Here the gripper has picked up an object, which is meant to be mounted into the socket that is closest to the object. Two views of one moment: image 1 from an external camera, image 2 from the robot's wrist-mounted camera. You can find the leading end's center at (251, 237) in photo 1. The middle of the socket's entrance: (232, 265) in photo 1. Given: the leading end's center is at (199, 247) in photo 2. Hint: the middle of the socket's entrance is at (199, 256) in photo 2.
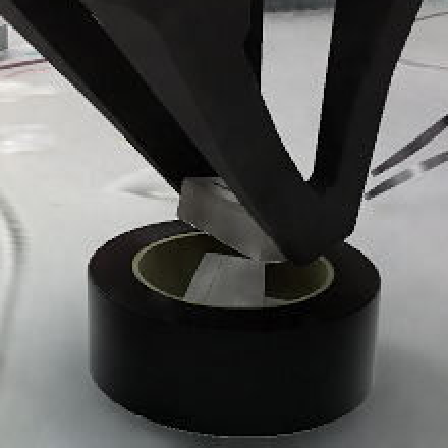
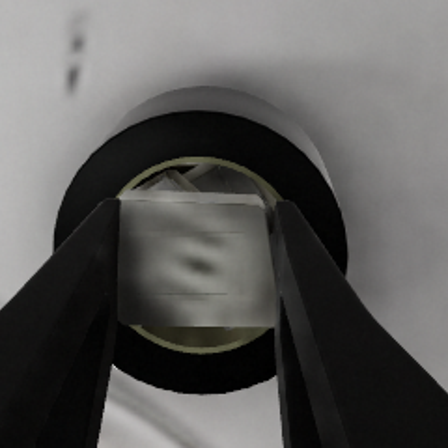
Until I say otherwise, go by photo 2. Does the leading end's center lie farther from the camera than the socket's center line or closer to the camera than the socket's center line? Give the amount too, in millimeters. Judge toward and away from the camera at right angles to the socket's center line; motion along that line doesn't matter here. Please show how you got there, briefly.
Photo 2: leading end at (199, 247), socket at (199, 256)
Photo 1: leading end at (251, 237), socket at (232, 265)
Let g be the gap along the axis, d the offset away from photo 2's camera, and s the offset to the right in photo 2
s ≈ -0.2 mm
In photo 2 it looks -1.5 mm out along the axis: 0.48 g + 0.88 d = -1.5
In photo 1 it looks 5.7 mm out along the axis: 0.92 g - 0.2 d - 0.32 s = 5.7
Solving: g = 5.1 mm, d = -4.5 mm
=> 4.5 mm closer
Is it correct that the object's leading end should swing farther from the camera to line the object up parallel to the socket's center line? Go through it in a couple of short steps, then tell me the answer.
If it were straight, the object would be seen about 28° from end-on
It's seen about 16° from end-on
Its rear end leans 28 - 16 = 12° closer to the camera, so its leading end points farther from the camera
=> no
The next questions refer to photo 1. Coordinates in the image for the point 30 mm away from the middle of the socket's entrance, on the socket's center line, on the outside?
(236, 118)
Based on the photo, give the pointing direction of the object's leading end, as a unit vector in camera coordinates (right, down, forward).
[-0.19, 0.97, 0.17]
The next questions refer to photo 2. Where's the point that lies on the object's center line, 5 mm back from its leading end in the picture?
(198, 256)
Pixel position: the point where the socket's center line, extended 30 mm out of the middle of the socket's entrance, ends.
(181, 368)
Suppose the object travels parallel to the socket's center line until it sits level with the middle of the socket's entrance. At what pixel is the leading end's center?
(201, 234)
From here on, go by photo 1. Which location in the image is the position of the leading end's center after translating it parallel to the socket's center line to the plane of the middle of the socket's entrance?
(250, 261)
